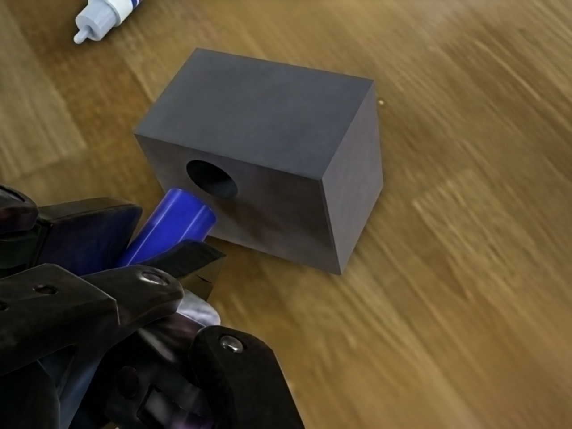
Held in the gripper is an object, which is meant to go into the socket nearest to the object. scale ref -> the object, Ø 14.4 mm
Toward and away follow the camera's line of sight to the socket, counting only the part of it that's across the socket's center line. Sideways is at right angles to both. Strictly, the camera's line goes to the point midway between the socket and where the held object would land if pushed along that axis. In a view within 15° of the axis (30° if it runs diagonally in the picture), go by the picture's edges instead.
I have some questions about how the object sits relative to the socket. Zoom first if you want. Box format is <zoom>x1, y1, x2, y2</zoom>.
<zoom>120, 140, 280, 300</zoom>
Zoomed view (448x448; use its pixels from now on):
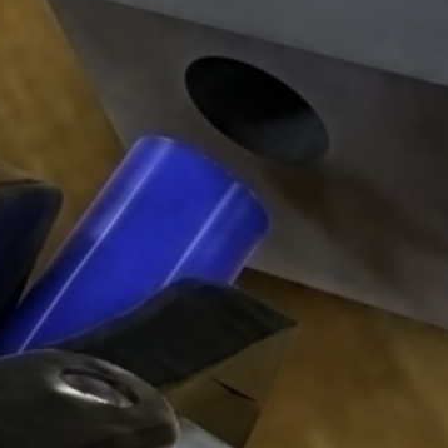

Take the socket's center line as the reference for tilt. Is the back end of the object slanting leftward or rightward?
It slants leftward.

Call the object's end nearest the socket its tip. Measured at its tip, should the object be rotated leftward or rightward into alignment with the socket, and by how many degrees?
Leftward, 2°

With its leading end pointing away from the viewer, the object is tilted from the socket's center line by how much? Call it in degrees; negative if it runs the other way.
-7

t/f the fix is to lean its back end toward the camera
true

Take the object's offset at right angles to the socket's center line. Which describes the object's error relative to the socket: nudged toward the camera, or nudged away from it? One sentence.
It's nudged away from the camera.

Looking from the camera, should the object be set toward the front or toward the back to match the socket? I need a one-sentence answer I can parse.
It should be set toward the front.

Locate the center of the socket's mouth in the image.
(256, 112)

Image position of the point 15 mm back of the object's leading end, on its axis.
(112, 315)

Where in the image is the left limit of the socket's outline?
(187, 67)

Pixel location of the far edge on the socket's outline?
(236, 143)

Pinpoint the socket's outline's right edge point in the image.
(325, 157)

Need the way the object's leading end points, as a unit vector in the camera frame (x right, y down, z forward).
[0.49, -0.78, 0.38]

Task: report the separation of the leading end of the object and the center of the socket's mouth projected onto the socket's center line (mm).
7 mm

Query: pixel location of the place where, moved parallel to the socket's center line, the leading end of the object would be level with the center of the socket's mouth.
(242, 123)
